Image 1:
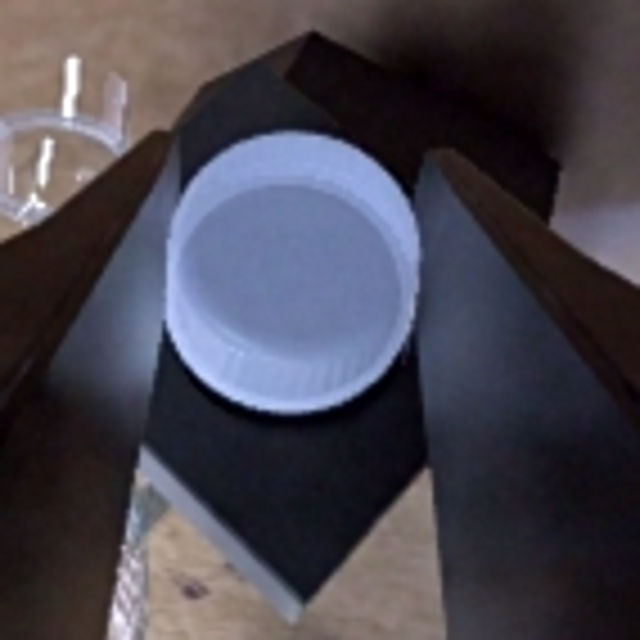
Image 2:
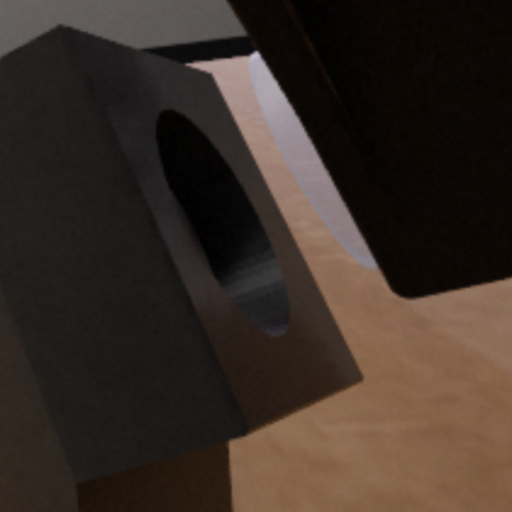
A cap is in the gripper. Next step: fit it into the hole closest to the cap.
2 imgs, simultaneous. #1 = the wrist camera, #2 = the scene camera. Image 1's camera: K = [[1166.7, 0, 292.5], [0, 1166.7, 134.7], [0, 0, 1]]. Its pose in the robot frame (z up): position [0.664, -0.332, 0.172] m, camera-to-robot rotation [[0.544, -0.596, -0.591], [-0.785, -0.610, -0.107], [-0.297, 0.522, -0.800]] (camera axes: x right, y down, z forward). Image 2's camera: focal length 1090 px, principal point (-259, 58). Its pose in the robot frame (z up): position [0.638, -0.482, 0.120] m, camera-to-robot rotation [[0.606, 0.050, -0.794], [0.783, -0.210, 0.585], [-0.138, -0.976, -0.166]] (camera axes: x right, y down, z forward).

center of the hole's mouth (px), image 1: (291, 306)
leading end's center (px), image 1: (287, 287)
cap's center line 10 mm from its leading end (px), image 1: (294, 253)
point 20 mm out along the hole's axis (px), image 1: (303, 243)
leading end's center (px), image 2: (314, 157)
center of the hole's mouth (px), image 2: (223, 218)
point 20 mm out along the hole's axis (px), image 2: (388, 151)
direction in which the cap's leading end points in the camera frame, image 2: [-0.70, 0.46, 0.55]
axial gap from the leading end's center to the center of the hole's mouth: 12.8 mm
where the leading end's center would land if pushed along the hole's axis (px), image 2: (212, 199)
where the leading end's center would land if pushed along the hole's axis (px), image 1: (281, 324)
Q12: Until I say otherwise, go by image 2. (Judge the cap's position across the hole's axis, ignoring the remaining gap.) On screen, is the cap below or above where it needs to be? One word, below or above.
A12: above
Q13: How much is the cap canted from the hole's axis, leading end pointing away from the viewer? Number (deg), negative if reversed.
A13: 0
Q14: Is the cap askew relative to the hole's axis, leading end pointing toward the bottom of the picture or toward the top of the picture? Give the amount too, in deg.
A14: 0°
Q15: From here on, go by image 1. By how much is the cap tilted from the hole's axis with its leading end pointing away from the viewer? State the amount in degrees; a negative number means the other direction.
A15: 0
